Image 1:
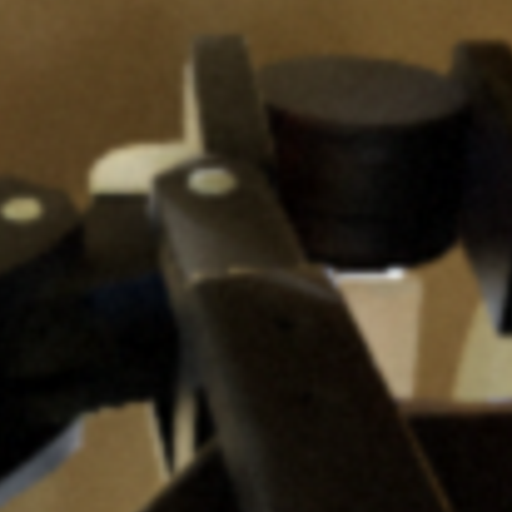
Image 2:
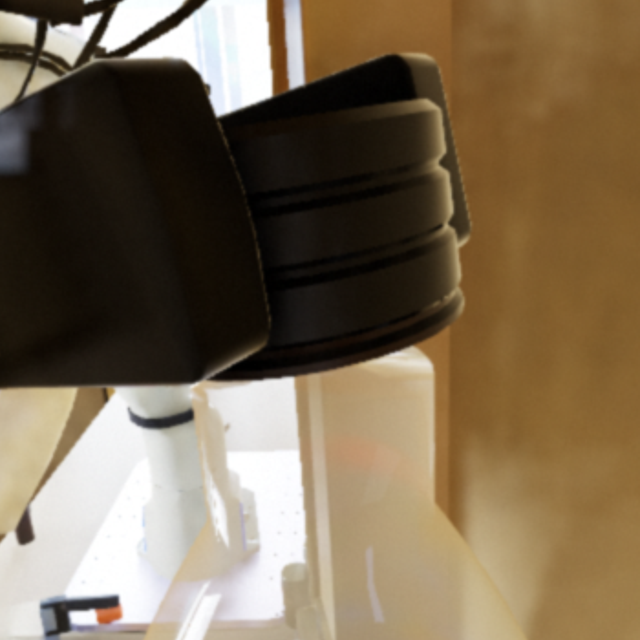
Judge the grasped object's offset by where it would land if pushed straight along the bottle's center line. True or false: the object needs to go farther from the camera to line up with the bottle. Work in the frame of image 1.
False
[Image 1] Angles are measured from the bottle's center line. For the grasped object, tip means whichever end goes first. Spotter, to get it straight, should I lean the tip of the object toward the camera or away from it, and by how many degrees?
Toward the camera, 8°
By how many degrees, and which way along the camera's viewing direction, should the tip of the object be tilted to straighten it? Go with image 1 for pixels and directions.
8° toward the camera
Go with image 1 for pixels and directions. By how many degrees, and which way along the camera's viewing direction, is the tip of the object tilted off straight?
8° away from the camera
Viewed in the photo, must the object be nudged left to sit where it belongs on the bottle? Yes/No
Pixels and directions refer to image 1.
Yes
